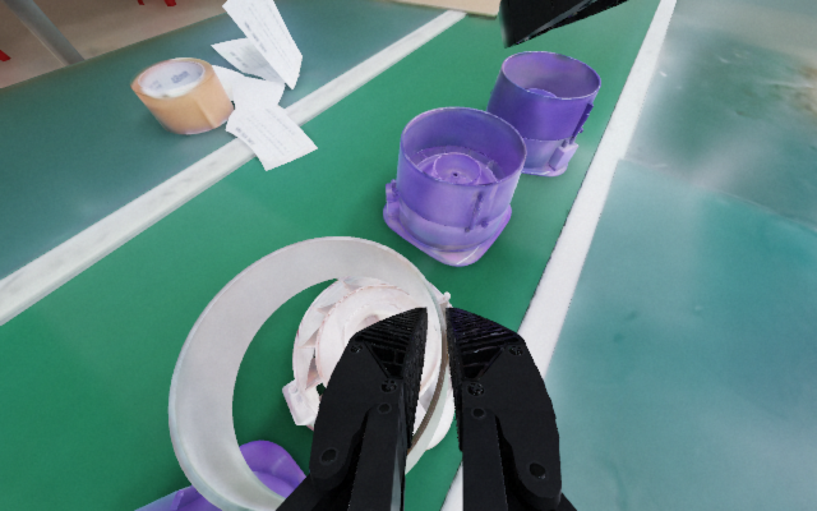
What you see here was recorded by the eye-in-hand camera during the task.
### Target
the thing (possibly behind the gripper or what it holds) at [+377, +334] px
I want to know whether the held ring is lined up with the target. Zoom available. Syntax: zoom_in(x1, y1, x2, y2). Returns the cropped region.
zoom_in(110, 180, 440, 510)
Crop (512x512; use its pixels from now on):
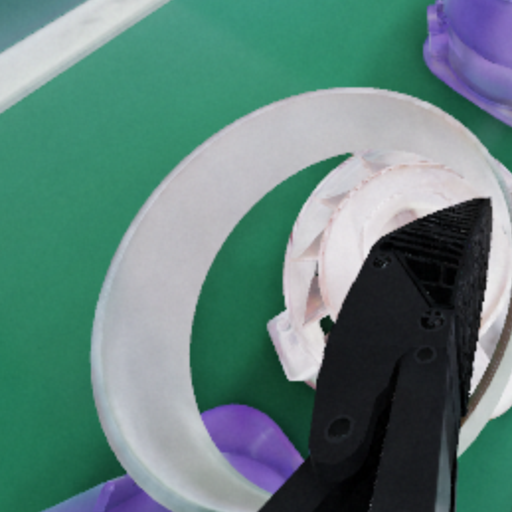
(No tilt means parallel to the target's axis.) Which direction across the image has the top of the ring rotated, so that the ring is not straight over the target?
Left
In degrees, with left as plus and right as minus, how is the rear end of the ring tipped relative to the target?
+3.8°
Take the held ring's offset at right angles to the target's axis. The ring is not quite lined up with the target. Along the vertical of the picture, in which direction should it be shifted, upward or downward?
Upward
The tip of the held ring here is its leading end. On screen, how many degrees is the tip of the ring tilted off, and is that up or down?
4.1°, down
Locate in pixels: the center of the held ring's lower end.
(357, 287)
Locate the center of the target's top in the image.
(414, 239)
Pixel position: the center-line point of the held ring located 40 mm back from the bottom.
(325, 255)
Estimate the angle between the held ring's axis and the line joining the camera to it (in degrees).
20.3°
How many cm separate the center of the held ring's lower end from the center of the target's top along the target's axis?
Hard to tell from this far: roughly 1.4 to 3.4 cm. A closer look would help.
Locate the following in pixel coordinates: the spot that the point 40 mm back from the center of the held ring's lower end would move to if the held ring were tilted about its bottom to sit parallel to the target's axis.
(332, 264)
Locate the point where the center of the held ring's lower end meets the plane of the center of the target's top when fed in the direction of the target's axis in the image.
(365, 294)
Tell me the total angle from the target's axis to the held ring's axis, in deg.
5.5°
